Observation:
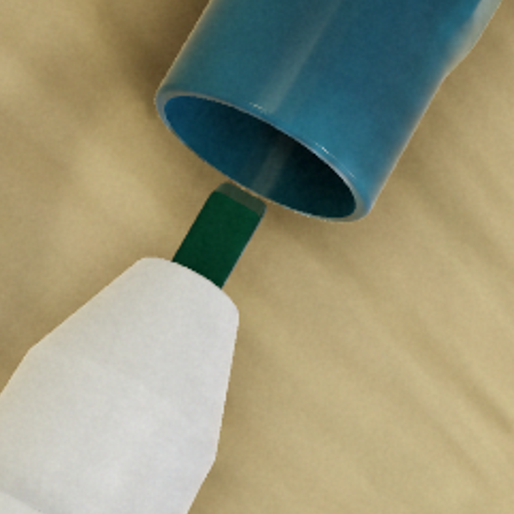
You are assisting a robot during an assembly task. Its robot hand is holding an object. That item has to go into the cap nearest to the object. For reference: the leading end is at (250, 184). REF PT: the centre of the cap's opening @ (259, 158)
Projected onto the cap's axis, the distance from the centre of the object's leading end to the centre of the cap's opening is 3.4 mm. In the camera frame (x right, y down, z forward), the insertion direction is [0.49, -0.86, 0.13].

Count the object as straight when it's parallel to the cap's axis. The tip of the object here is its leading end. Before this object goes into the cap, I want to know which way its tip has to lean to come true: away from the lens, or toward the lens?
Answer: Toward the lens

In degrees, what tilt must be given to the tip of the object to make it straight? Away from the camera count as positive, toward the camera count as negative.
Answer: -4°

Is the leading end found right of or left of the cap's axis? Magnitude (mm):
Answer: right, 0.3 mm

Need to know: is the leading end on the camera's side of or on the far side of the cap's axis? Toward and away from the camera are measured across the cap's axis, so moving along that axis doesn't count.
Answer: camera's side
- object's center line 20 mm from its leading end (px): (79, 478)
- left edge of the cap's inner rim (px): (165, 104)
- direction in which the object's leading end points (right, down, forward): [0.49, -0.85, 0.20]
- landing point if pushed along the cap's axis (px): (278, 134)
